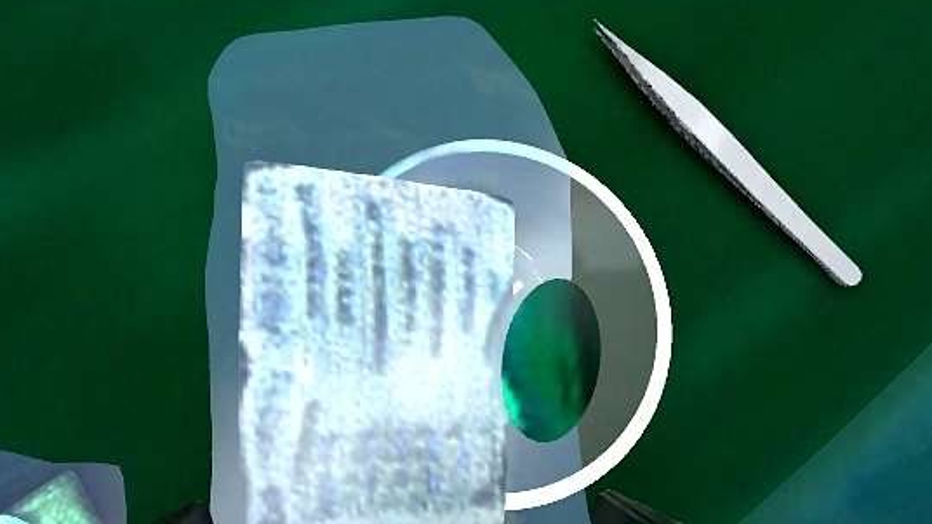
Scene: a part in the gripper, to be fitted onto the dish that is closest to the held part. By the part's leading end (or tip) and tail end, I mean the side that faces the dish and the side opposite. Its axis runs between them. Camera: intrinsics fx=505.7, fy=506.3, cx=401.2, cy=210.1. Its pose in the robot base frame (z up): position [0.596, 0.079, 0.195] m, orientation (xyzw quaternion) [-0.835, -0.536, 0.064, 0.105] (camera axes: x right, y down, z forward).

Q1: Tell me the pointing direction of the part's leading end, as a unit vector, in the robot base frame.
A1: [-0.02, 0.00, -1.00]
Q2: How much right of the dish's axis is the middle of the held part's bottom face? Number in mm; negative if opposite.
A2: -18.4
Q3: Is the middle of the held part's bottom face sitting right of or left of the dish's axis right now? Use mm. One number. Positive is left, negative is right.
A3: 18.4
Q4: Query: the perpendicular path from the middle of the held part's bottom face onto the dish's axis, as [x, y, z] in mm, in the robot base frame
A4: [11.0, 15.2, 0.0]
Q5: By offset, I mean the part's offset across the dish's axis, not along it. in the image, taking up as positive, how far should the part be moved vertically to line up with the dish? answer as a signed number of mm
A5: -3.7 mm
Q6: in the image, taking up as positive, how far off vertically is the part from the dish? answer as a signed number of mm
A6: +3.7 mm
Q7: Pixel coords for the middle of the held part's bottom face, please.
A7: (398, 289)
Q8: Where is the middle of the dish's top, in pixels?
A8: (490, 308)
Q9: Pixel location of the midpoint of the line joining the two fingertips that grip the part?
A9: (398, 514)
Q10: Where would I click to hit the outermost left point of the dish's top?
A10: (306, 308)
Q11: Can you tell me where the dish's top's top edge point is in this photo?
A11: (483, 137)
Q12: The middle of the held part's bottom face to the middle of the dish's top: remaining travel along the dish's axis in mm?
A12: Unclear from nearly end-on: roughly 0 to 7 mm. A side view would settle it.
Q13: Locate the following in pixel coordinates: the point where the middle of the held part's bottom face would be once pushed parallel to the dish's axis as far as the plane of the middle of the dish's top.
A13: (398, 290)
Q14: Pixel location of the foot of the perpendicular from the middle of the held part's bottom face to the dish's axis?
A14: (491, 308)
